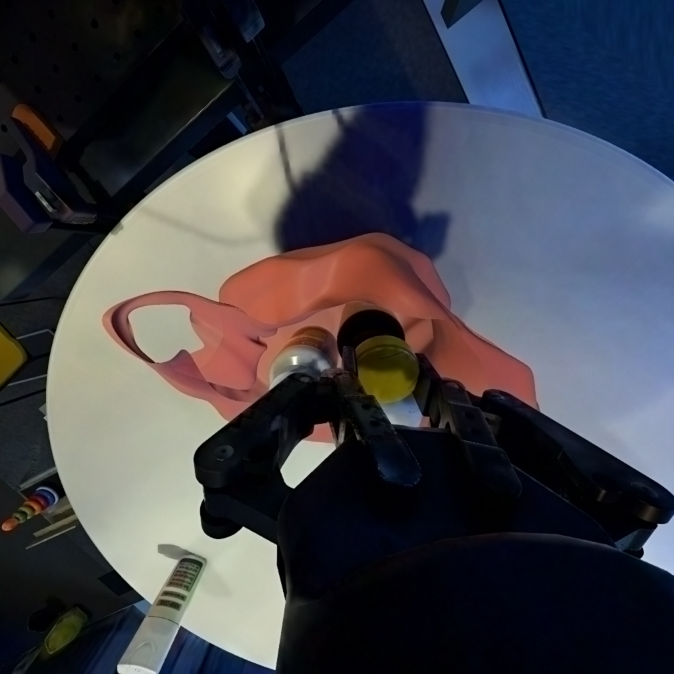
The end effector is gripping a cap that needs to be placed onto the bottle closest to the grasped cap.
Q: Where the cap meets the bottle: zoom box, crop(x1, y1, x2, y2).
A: crop(330, 280, 460, 410)
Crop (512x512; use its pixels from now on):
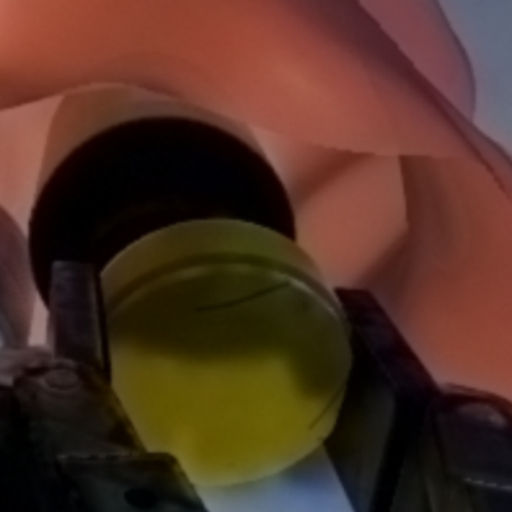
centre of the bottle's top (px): [169, 302]
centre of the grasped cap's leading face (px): [207, 329]
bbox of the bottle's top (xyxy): [72, 210, 267, 389]
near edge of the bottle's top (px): [150, 211]
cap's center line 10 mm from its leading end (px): [215, 367]
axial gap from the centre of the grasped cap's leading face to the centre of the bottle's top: 4.8 mm
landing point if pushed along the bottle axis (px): [204, 317]

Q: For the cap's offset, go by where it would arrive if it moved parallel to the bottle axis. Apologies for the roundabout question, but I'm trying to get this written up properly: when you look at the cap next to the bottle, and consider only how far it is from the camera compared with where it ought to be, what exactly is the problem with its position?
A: It's too far from the camera

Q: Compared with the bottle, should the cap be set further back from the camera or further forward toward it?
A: Further forward

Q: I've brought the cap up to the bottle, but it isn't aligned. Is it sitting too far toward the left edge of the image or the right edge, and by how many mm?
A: The right edge, 5.1 mm

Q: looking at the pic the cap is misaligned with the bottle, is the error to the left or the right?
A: to the right

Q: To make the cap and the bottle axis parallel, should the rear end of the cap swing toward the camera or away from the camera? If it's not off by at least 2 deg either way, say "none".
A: toward

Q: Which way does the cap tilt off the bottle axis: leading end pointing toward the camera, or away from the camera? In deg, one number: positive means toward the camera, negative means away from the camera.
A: 11
